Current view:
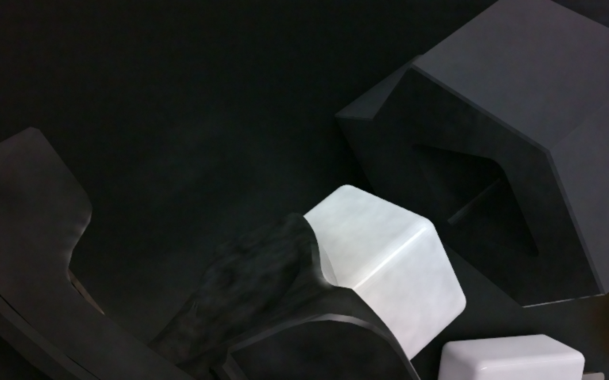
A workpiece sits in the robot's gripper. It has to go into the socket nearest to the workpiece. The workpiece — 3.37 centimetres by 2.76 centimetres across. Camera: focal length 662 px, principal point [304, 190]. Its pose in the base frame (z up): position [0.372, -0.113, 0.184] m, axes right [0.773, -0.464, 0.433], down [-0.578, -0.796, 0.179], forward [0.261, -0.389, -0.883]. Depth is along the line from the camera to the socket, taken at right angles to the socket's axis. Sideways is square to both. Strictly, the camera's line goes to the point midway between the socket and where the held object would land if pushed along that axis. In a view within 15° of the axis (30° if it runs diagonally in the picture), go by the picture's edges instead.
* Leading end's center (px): [407, 239]
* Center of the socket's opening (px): [471, 197]
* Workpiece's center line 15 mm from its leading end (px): [360, 279]
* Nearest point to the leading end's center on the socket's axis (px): [406, 250]
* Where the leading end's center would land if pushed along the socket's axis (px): [473, 184]
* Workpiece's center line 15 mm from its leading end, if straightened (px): [359, 278]
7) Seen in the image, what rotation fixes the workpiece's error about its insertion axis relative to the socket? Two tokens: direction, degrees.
anticlockwise 6
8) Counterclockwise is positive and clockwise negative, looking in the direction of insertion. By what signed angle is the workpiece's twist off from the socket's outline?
-6°
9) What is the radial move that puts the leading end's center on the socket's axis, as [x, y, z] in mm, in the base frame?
[0.0, -4.8, -3.6]
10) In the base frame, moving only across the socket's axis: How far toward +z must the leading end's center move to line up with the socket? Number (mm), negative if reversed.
-4
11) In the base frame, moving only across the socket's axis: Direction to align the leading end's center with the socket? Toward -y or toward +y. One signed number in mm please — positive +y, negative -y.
-5
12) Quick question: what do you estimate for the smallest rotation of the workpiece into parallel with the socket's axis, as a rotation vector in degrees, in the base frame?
[0, -1, -1]
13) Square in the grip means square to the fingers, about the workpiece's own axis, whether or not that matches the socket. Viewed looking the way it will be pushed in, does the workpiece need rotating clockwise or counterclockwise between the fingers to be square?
counterclockwise
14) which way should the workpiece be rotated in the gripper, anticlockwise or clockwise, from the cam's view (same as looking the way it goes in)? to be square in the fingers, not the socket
anticlockwise
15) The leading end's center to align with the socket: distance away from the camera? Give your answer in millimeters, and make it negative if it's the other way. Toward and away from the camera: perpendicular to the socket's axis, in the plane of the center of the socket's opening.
6
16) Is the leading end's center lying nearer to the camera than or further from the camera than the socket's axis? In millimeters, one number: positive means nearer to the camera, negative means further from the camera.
6
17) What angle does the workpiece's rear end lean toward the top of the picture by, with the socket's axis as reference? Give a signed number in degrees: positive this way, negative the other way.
-1
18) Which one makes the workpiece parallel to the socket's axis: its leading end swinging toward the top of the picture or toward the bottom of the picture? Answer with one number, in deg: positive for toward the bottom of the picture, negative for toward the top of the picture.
1
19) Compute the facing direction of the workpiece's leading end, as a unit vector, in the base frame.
[1.00, 0.01, -0.03]
